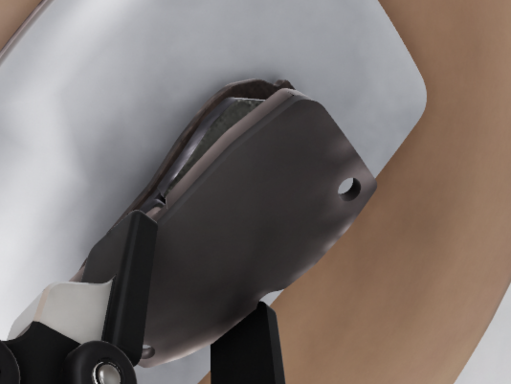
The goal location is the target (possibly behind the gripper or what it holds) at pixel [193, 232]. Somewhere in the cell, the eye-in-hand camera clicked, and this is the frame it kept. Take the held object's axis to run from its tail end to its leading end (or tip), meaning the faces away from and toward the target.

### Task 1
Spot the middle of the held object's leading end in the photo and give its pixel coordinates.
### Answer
[192, 220]

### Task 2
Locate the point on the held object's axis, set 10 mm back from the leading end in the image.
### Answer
[197, 240]

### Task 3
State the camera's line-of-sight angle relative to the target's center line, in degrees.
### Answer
30

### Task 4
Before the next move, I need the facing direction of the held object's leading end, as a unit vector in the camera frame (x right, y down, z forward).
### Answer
[-0.15, -0.55, 0.82]

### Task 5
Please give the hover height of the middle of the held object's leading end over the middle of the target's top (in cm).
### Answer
1.2

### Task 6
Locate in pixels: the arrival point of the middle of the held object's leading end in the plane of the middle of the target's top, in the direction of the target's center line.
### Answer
[180, 207]

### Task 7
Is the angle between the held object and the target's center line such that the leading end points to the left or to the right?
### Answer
Right

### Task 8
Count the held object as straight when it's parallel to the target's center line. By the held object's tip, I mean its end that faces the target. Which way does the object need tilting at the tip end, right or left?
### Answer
Left

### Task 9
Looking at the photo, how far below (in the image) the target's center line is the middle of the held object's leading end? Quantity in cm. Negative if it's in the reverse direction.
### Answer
-0.9

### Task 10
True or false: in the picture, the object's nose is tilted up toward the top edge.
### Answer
True

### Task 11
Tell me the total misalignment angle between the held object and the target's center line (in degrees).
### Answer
14
